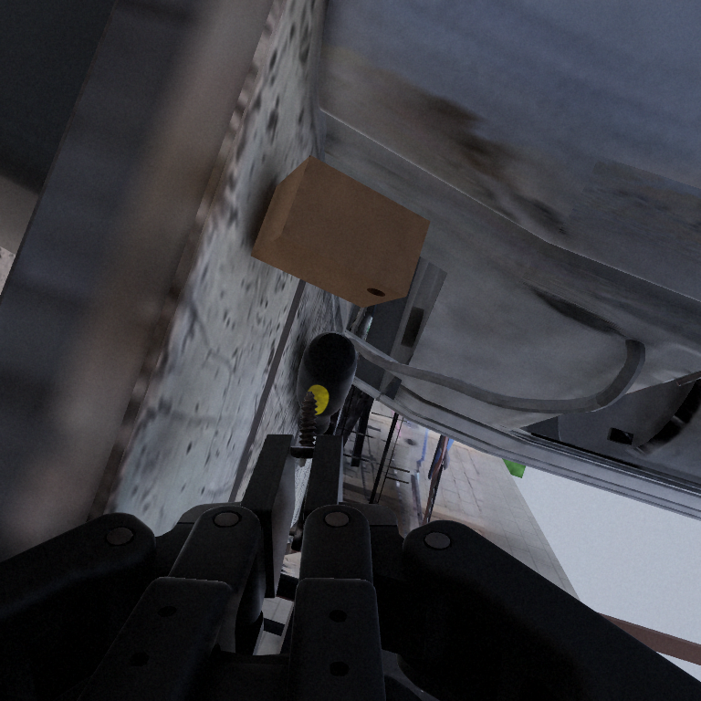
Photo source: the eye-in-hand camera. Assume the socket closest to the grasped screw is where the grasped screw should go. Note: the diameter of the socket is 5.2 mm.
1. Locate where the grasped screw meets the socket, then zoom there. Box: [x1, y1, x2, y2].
[210, 210, 470, 470]
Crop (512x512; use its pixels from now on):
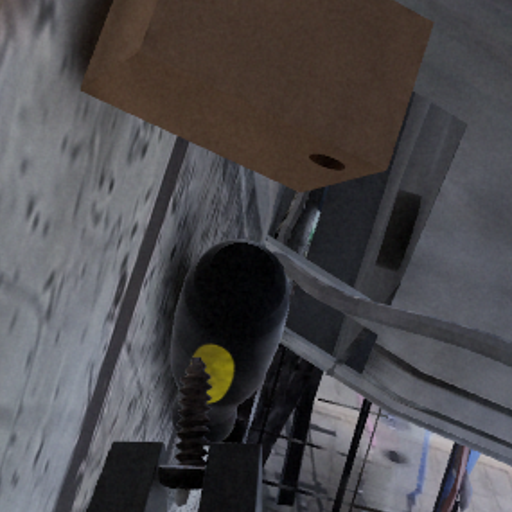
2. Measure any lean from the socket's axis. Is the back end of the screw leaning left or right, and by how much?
Right, 15.2°
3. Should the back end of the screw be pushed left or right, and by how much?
Left, 15.2°
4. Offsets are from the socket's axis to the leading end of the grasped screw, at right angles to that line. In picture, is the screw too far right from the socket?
No
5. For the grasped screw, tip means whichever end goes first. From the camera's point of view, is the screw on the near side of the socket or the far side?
The near side.
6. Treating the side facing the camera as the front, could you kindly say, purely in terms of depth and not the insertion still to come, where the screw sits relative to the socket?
In front of it
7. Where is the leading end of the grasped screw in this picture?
(196, 357)
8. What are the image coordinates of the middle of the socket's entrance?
(327, 162)
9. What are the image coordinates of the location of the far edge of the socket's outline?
(324, 167)
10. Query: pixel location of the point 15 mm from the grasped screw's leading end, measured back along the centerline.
(189, 474)
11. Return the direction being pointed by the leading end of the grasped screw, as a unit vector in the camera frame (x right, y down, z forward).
[0.05, -0.98, 0.18]
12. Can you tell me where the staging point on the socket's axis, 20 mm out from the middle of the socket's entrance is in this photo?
(282, 299)
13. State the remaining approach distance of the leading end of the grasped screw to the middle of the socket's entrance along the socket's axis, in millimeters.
31 mm
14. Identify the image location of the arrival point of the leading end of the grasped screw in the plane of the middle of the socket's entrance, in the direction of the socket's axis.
(271, 137)
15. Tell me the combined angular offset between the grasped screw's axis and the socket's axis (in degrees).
15.2°
